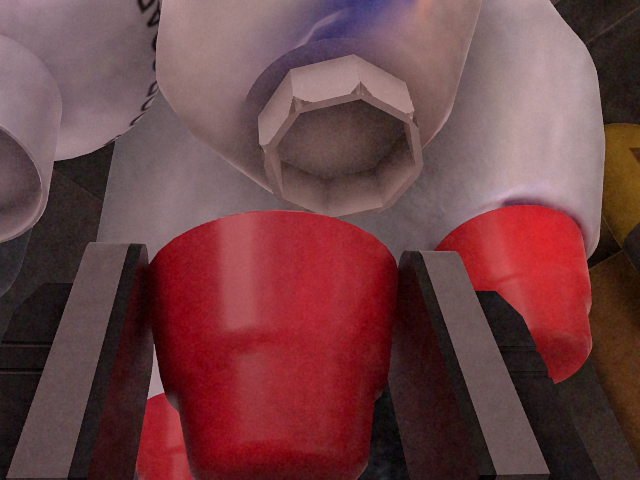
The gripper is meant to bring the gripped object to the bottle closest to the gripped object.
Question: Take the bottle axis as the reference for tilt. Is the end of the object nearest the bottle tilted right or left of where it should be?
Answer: right
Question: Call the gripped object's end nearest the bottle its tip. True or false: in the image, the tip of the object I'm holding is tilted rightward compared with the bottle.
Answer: True
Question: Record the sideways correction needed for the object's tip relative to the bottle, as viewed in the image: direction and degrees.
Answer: Left, 2°
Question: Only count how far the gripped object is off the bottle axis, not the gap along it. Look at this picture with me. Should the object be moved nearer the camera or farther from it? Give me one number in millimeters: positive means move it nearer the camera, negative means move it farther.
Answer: -3 mm
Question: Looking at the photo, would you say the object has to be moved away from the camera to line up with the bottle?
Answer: Yes
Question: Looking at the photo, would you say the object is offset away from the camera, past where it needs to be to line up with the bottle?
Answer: No
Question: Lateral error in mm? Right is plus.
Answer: -13 mm
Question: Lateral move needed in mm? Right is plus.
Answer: 13 mm
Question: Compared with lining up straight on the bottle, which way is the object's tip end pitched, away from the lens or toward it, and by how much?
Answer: Toward the lens, 9°
